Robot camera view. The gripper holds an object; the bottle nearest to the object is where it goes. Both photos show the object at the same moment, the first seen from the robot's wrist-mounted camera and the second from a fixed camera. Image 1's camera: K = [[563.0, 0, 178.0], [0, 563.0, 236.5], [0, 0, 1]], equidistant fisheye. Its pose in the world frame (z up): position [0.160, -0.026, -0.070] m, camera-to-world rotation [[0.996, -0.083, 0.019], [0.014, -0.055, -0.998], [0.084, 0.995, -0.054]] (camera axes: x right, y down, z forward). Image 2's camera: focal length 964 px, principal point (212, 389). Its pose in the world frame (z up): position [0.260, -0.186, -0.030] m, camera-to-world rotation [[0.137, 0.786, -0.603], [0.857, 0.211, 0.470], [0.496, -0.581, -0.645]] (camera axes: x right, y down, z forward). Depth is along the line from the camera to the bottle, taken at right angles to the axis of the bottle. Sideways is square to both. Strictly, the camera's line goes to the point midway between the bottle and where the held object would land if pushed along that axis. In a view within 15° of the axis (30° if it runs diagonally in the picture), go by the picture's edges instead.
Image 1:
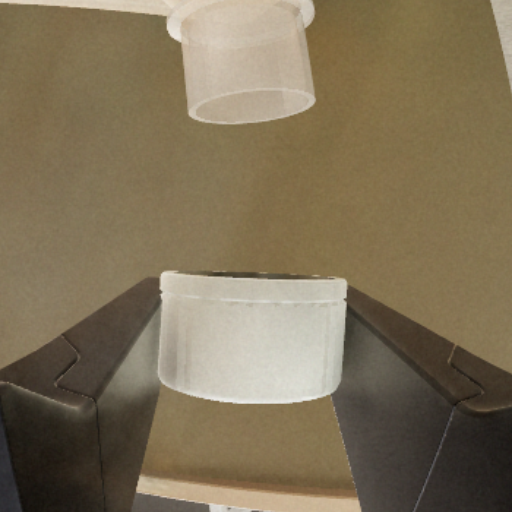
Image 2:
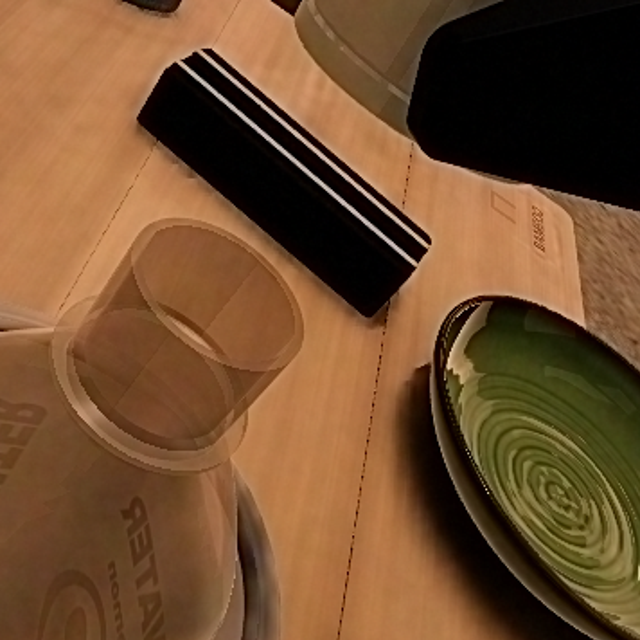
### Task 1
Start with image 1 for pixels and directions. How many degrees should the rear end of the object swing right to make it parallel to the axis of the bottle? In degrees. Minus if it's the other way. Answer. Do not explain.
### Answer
7
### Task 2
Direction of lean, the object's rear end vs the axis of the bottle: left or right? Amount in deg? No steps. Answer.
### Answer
left, 7°
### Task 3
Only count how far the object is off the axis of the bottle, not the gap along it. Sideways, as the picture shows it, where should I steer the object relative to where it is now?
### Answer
Further right
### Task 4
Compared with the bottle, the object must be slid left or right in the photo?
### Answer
Right
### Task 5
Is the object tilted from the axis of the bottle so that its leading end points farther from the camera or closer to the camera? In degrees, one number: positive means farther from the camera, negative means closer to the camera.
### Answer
-1
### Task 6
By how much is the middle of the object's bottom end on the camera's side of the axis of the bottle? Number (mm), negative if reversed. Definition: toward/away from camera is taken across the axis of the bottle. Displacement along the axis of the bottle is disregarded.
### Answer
8.0
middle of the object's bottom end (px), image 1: (254, 275)
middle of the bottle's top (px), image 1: (252, 107)
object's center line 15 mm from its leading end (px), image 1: (249, 360)
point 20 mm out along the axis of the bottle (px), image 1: (263, 210)
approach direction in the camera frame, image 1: [-0.08, -1.00, 0.05]
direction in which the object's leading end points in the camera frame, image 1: [0.04, -1.00, 0.03]
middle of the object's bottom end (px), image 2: (420, 94)
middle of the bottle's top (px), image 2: (221, 290)
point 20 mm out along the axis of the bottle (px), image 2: (311, 174)
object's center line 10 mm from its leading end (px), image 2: (475, 11)
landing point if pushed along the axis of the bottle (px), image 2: (265, 283)
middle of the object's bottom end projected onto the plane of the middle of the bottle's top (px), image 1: (236, 97)
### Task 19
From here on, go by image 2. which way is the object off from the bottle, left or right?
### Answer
right
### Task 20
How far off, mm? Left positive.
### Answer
-3.9 mm
